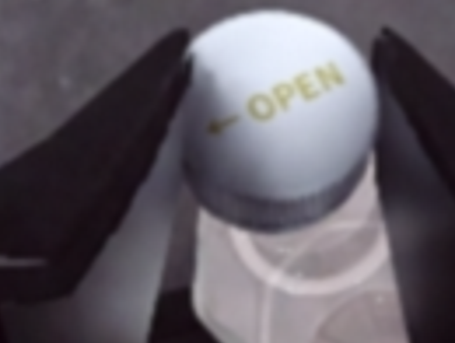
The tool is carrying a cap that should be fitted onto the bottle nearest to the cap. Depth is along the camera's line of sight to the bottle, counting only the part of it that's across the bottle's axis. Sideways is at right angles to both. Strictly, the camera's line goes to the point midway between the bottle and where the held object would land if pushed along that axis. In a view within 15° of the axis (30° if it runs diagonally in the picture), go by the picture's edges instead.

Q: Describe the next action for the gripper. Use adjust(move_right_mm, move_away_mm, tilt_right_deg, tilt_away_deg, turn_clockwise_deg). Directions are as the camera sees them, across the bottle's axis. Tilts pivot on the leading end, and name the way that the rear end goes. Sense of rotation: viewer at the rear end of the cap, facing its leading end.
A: adjust(1.9, -3.5, -11, 7, 0)
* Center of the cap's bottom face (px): (270, 141)
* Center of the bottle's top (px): (303, 182)
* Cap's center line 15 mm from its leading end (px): (273, 99)
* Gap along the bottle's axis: 11 mm
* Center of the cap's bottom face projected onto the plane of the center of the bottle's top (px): (284, 169)
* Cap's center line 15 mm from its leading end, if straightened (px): (248, 96)
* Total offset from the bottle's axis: 4 mm
